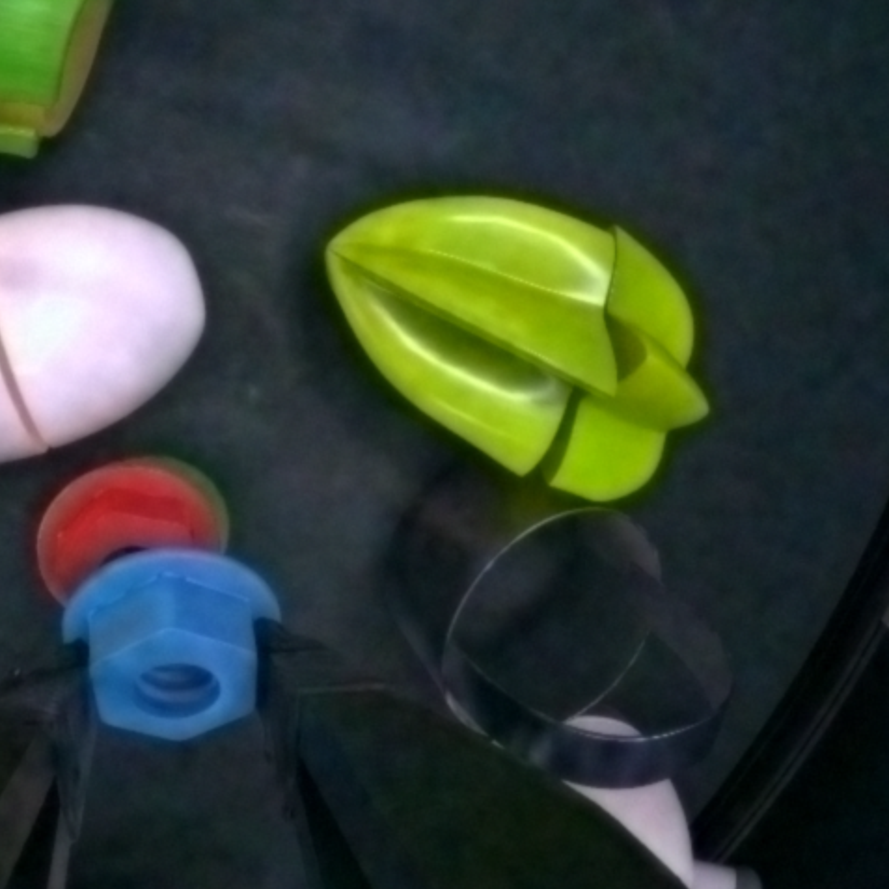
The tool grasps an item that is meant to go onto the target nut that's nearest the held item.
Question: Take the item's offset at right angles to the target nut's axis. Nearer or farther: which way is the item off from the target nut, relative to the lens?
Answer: Farther
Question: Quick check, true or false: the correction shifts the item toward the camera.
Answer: True
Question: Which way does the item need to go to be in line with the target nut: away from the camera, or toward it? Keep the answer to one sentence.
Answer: It needs to go toward the camera.
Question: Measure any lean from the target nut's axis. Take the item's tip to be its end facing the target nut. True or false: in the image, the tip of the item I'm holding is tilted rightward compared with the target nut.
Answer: True
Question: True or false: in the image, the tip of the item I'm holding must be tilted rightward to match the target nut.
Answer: False
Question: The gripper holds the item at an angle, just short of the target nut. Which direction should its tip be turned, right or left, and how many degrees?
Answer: Left, 5 degrees
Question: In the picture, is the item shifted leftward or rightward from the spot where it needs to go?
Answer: It's shifted rightward.
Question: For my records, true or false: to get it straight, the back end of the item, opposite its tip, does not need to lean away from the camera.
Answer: True
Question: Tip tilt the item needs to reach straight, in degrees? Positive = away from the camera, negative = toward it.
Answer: +14°
